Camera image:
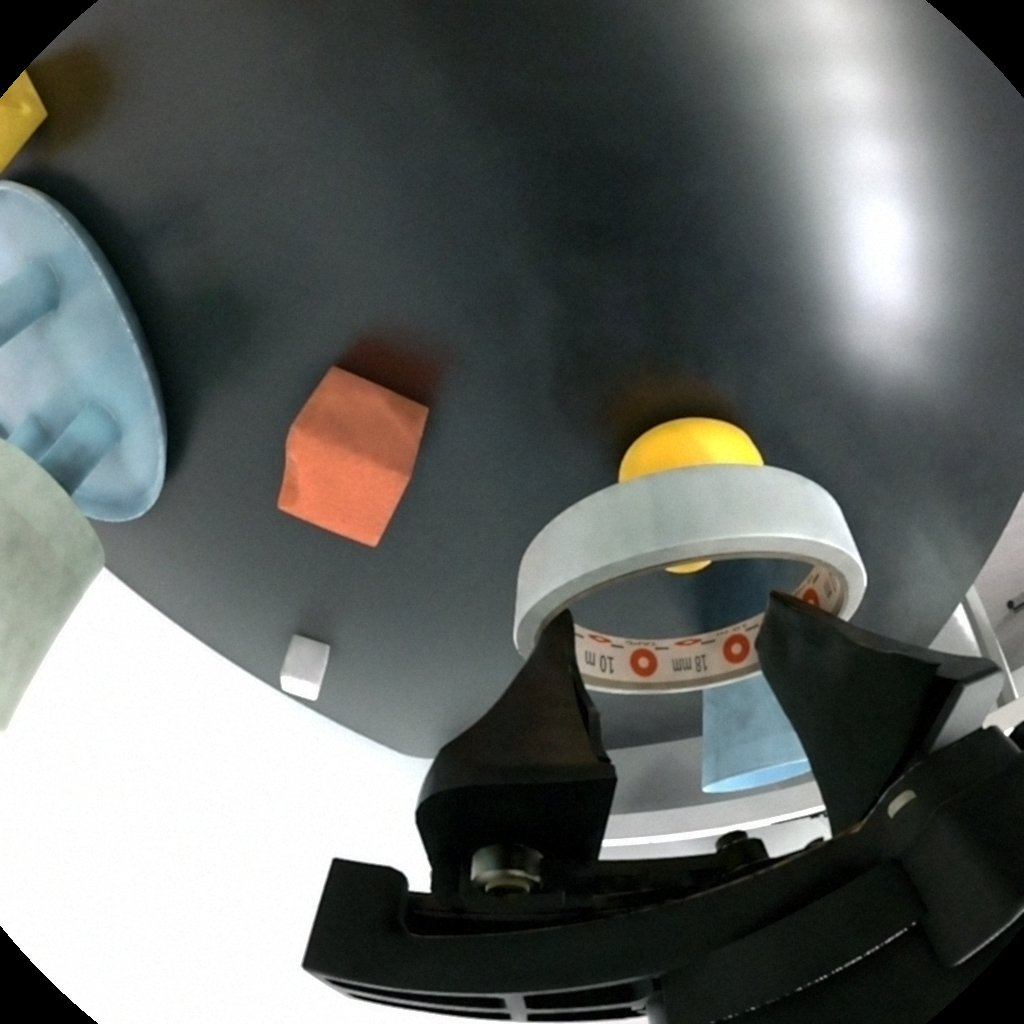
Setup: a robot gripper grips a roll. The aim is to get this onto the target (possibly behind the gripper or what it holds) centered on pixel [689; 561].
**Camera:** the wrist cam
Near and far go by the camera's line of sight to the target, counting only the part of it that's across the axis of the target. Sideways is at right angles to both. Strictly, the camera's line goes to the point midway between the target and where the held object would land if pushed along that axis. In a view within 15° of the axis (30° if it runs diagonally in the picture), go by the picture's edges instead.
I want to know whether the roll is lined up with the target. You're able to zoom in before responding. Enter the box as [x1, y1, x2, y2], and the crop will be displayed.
[420, 270, 900, 750]
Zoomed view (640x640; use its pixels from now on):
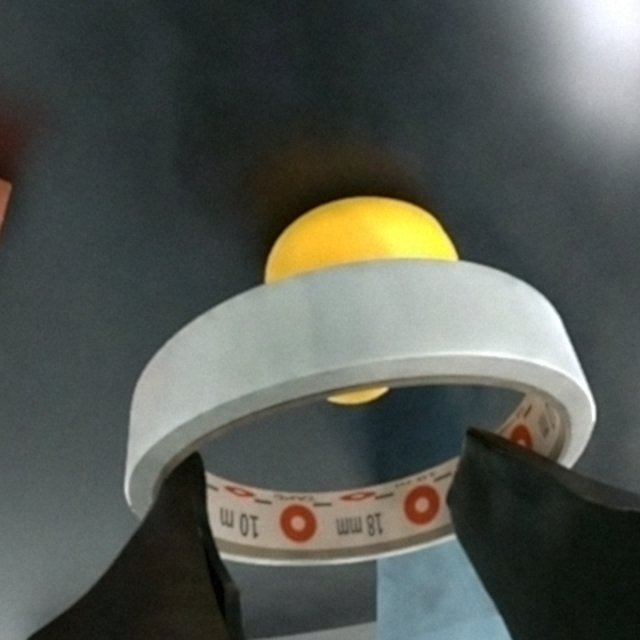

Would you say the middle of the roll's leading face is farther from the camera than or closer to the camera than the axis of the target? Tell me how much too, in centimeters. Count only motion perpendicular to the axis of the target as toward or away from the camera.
Closer, 0.25 cm

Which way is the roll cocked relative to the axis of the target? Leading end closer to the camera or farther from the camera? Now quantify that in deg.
Closer, 3°

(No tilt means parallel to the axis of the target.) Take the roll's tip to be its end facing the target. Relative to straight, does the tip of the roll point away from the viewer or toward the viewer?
toward

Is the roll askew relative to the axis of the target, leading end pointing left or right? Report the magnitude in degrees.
Right, 3°

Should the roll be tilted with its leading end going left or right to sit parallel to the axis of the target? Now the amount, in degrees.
Left, 3°
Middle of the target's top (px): (358, 388)
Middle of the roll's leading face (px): (354, 414)
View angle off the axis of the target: 55°
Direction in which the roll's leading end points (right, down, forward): [0.07, -0.77, 0.63]

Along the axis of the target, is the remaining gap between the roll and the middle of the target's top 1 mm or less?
No
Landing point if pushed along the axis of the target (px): (347, 384)
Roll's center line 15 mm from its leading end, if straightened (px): (367, 480)
